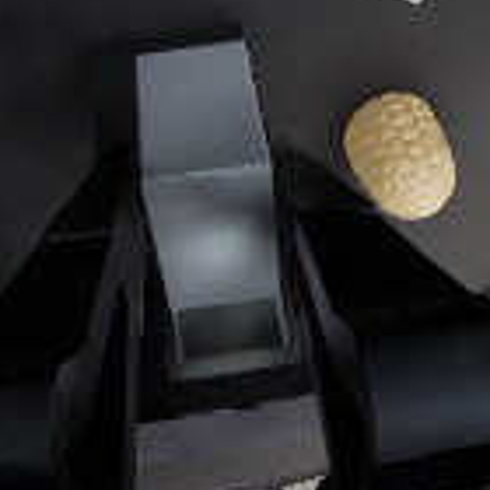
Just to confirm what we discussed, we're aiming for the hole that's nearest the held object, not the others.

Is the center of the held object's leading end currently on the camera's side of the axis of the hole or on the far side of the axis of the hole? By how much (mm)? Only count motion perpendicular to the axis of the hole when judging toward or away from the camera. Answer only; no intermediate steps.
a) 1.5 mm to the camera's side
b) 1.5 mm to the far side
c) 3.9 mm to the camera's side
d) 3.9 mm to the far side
b
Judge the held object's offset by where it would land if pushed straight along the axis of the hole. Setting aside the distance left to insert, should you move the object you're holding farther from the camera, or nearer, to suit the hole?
Nearer
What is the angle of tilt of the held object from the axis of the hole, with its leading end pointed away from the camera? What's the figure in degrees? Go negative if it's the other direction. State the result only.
-2
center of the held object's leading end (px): (216, 237)
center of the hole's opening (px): (223, 282)
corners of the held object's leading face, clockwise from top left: (161, 183), (255, 170), (280, 299), (170, 314)
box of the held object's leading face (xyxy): [161, 170, 280, 314]
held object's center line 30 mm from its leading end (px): (200, 129)
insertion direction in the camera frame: [0.14, 0.78, 0.62]
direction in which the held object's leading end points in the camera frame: [0.14, 0.79, 0.59]
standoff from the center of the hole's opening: 13.7 mm
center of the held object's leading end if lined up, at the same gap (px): (218, 243)
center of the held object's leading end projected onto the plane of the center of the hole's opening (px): (221, 276)
